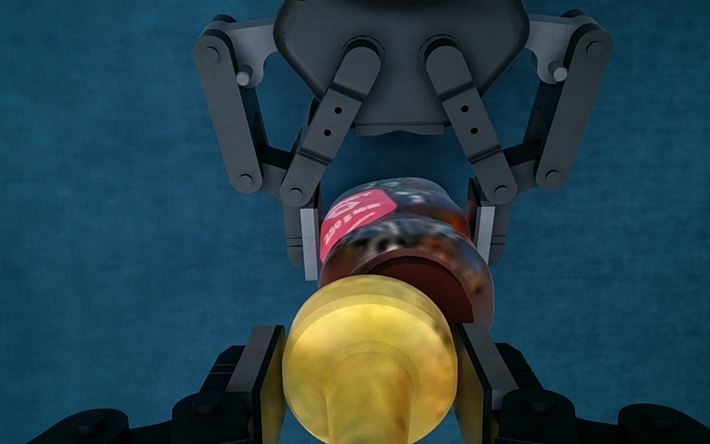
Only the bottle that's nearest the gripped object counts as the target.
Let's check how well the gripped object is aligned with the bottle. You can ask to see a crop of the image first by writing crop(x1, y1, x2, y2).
crop(90, 34, 500, 444)
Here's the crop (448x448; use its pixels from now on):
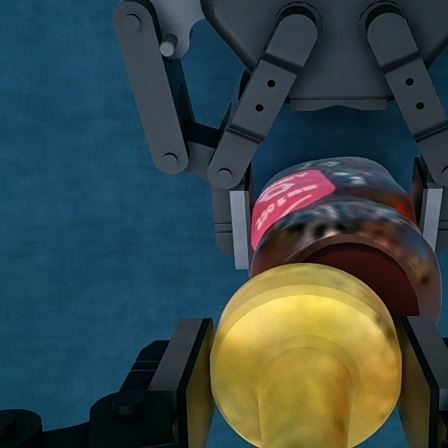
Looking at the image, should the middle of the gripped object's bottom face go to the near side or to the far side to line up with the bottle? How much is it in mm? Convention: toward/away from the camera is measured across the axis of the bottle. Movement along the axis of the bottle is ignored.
4.9 mm to the far side
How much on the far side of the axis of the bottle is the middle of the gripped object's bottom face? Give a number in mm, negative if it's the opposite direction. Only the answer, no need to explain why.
-4.9
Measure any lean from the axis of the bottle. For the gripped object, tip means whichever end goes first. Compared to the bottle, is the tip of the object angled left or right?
Right.
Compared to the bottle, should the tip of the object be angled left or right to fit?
Left.
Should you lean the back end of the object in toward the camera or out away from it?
toward
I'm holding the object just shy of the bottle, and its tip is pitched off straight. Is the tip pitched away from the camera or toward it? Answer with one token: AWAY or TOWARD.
TOWARD
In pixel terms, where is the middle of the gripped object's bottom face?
(305, 346)
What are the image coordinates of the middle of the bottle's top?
(351, 316)
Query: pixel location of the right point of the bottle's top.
(419, 306)
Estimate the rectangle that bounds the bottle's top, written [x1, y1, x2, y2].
[284, 251, 419, 379]
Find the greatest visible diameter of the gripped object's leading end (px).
180
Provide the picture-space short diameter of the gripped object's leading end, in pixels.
164
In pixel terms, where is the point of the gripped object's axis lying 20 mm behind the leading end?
(305, 391)
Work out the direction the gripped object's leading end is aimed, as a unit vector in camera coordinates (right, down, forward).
[0.02, -0.26, 0.96]
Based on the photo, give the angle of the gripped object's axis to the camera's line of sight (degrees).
27
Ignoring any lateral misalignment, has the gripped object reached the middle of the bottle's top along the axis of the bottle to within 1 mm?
no
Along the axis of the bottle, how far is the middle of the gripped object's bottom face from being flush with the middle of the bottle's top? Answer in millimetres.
26.8 mm
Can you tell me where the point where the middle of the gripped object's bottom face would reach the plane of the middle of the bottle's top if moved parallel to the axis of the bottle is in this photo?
(303, 306)
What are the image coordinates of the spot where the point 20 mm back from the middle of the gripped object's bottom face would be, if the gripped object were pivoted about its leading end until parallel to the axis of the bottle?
(307, 385)
